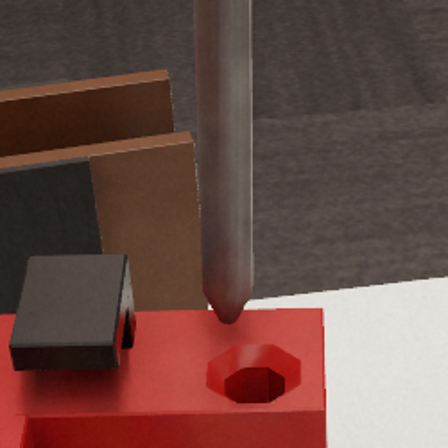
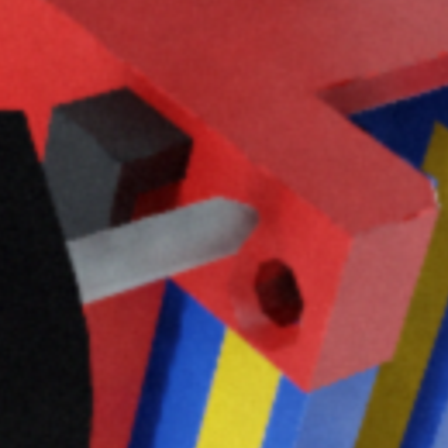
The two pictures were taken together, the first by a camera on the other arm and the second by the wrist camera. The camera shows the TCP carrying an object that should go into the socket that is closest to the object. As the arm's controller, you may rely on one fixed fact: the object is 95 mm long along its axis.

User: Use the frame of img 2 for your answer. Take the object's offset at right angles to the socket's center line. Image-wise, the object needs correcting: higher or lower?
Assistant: Lower

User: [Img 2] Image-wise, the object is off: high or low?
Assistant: High

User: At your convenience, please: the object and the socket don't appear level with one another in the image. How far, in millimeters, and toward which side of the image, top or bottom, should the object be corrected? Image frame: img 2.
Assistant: Toward the bottom, 8.5 mm

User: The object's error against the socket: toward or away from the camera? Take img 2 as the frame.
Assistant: Toward

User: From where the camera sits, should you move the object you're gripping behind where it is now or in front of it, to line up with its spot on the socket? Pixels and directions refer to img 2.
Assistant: Behind

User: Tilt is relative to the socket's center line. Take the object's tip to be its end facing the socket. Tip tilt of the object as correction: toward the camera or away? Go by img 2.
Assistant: As correction, the tip should be tilted 4° toward the camera.

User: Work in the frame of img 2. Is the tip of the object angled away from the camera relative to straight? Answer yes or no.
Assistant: yes
